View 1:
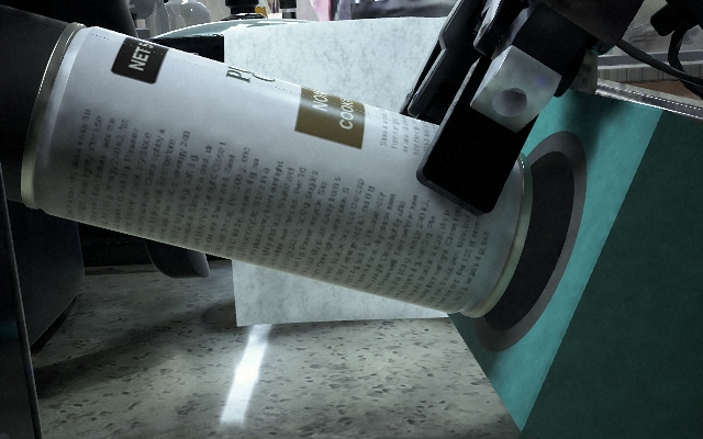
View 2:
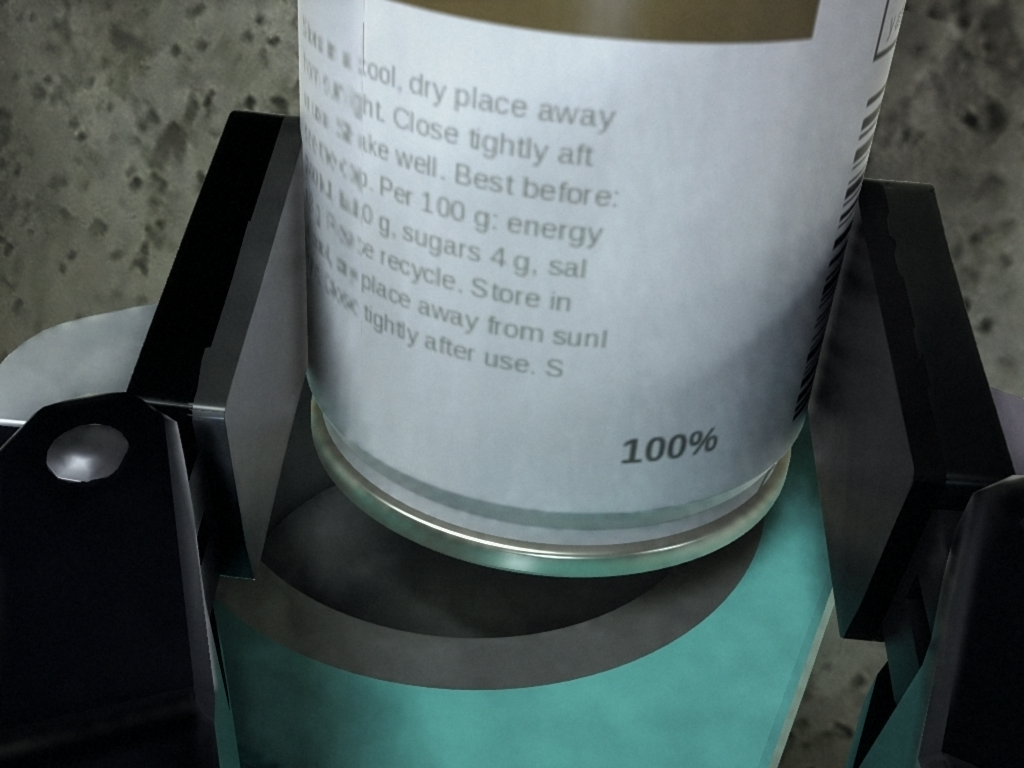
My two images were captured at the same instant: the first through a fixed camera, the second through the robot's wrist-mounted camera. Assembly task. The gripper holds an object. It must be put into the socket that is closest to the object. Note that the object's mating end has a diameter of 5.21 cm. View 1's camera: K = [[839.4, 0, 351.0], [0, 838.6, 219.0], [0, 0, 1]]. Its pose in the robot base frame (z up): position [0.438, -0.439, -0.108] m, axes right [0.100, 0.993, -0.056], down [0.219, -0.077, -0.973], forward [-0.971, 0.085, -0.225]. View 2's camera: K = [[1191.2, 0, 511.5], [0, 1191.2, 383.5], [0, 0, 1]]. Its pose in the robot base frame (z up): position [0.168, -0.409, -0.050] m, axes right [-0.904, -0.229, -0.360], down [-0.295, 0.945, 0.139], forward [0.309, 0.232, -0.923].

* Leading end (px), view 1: [493, 233]
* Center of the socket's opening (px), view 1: [524, 240]
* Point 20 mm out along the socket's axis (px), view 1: [460, 217]
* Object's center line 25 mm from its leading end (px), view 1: [414, 212]
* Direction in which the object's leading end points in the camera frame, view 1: [0.95, 0.25, 0.18]
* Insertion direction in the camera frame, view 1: [0.93, 0.32, 0.17]
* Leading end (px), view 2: [549, 423]
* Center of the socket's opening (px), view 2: [468, 455]
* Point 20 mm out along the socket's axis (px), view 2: [477, 303]
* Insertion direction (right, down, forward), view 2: [-0.07, 0.81, 0.58]
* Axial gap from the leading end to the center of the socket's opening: 6.2 mm
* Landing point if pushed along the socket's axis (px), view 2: [545, 467]
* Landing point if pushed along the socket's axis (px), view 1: [512, 240]
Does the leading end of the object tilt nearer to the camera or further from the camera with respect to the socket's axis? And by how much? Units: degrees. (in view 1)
Further, 1°
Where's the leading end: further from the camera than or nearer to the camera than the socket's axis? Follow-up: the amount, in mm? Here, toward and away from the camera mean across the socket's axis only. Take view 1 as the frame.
Further, 8.6 mm
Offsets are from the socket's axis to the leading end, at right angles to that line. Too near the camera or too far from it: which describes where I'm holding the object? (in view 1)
Too far from it.
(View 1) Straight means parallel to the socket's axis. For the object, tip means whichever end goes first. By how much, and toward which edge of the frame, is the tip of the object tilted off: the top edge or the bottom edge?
4° toward the top edge
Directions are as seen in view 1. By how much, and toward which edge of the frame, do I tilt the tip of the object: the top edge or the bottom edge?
4° toward the bottom edge
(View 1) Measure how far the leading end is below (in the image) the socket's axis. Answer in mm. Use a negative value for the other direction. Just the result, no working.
+1.2
